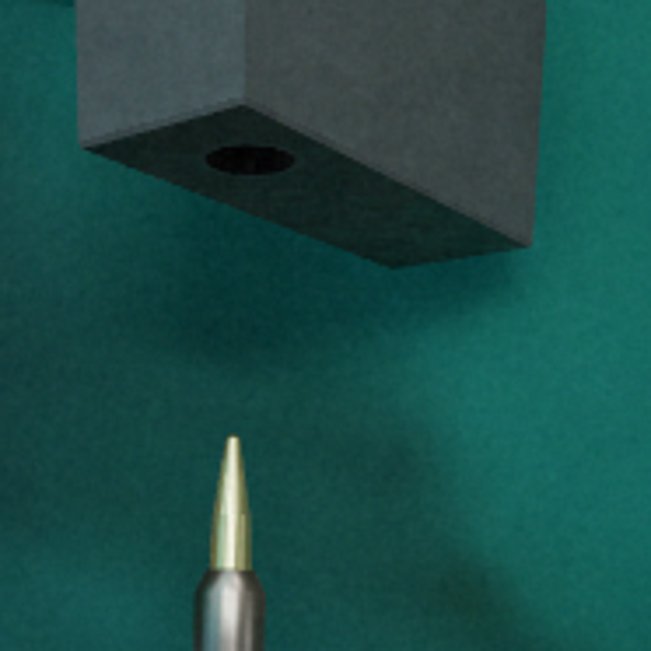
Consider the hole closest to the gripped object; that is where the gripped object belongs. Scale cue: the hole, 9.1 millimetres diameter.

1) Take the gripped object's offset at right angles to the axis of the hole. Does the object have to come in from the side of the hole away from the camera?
No
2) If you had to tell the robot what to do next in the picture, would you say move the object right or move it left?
I'd say move it right.
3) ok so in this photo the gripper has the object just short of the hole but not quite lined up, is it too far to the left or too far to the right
too far to the left
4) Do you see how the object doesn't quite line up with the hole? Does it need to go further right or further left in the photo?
It needs to go further right.
